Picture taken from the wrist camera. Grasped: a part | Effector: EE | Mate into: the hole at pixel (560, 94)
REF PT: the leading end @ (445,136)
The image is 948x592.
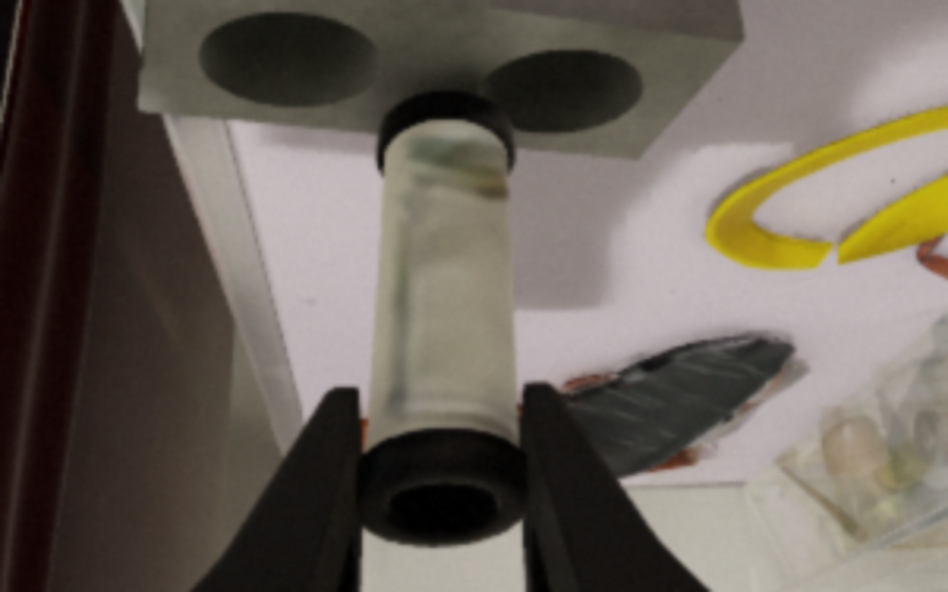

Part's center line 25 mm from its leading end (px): (450,286)
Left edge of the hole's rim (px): (476,99)
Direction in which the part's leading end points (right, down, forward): [-0.07, -0.73, 0.68]
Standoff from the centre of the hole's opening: 4 mm
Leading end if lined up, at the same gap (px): (562,119)
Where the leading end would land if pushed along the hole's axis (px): (445,111)
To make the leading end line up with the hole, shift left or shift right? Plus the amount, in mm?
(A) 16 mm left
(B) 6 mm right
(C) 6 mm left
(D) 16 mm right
D
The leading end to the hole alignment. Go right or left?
Right
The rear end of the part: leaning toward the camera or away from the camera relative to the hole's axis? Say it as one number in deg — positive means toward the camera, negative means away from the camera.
15
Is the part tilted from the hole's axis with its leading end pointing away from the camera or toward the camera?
Away
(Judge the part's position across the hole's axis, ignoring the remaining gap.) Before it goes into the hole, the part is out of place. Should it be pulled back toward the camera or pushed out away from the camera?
Pulled back
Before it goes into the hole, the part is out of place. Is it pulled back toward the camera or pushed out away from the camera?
Pushed out
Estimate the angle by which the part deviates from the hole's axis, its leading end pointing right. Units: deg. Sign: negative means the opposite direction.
-1
